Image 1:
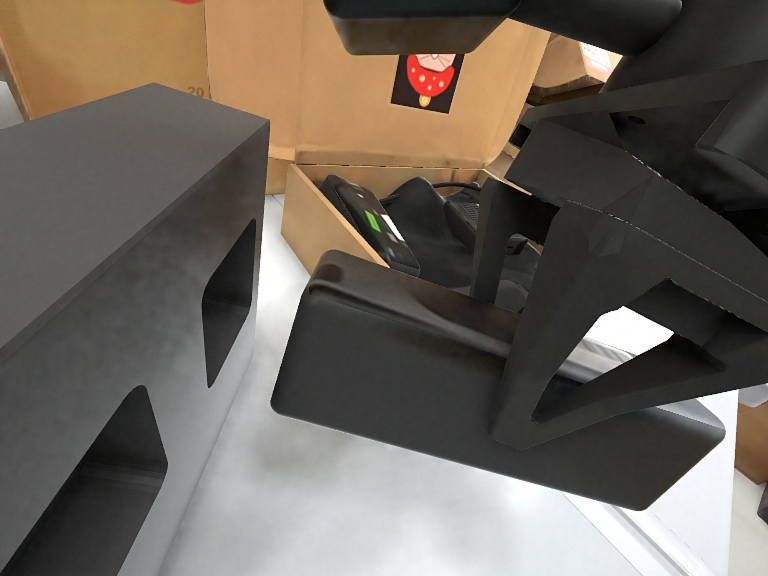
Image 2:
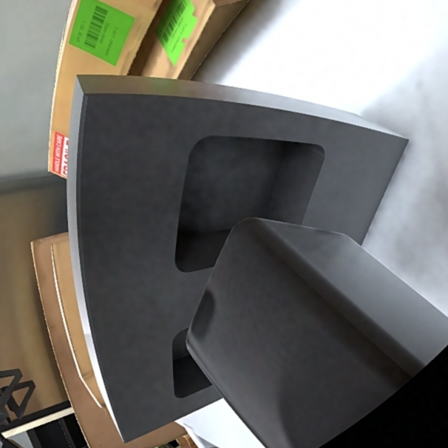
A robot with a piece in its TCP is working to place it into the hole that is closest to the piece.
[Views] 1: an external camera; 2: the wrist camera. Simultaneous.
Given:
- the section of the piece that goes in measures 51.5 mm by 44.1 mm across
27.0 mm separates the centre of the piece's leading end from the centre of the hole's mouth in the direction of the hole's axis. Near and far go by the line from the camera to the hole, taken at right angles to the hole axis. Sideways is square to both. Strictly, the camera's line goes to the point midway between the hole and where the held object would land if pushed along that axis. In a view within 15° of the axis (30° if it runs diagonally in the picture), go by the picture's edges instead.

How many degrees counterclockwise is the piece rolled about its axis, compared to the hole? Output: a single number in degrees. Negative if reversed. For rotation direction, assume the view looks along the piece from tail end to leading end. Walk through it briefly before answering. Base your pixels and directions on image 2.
Across its leading end, its midline runs from (239, 330) to (295, 224)
Matched to the hole, that would run from (251, 327) to (282, 224)
So it's rolled about 15° clockwise
Answer: -15
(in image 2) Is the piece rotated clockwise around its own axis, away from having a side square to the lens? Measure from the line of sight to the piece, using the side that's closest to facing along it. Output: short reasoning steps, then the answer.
Across its leading end, its midline runs from (239, 330) to (295, 224)
Square to the camera, that would run from (219, 328) to (311, 235)
So it's rolled about 30° counterclockwise
Answer: no
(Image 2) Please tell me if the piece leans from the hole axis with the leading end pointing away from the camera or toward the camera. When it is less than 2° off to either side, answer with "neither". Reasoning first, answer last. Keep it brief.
If it were straight, the piece would be seen about 54° from end-on
It's seen about 58° from end-on
Its tail end leans 58 - 54 = 4° away from the camera, so its leading end points toward the camera
Answer: toward
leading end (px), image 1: (296, 323)
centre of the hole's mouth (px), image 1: (232, 302)
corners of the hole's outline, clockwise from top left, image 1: (257, 211), (251, 308), (208, 394), (200, 291)
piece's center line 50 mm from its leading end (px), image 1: (424, 361)
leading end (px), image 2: (264, 281)
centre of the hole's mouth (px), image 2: (252, 204)
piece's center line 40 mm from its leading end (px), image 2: (359, 372)
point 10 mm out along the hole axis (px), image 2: (267, 218)
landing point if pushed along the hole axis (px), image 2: (223, 236)
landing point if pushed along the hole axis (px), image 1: (219, 305)
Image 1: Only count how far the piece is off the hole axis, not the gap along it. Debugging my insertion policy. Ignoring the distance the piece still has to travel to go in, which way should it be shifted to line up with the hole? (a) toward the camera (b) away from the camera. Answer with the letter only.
b
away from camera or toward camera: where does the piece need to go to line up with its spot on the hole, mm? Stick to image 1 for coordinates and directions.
away from camera, 15.0 mm
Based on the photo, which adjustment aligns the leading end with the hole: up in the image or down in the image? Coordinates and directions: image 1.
up
